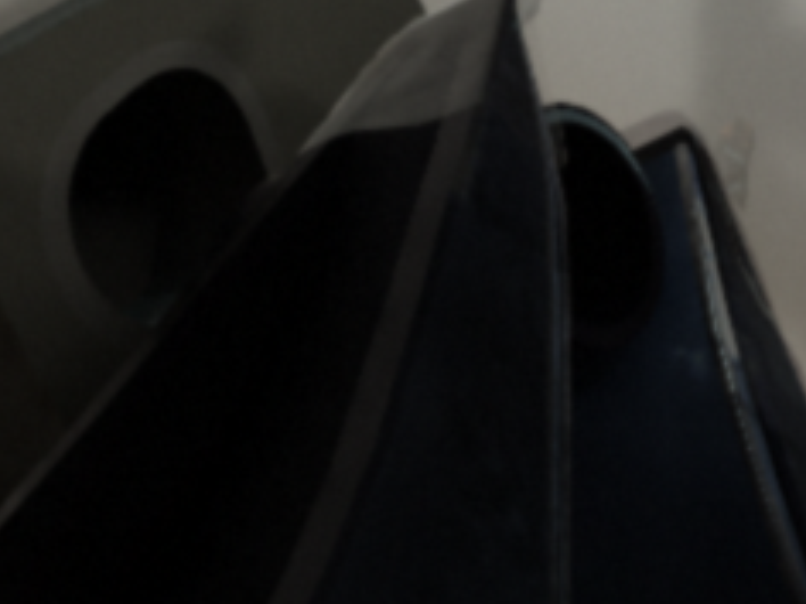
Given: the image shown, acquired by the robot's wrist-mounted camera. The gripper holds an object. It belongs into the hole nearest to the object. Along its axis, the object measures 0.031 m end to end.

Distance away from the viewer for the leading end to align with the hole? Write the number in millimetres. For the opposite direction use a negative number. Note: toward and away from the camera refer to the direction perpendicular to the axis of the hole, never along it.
-3.8
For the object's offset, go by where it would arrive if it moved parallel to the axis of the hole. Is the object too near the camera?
No
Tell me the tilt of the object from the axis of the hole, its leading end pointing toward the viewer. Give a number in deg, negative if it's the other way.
+4
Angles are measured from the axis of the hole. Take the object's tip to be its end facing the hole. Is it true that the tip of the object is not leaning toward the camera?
No
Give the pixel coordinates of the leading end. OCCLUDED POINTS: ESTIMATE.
(281, 289)
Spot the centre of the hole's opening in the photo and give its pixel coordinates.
(179, 194)
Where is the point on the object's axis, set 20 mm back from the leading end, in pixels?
(467, 241)
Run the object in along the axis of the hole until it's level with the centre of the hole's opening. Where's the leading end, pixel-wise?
(230, 294)
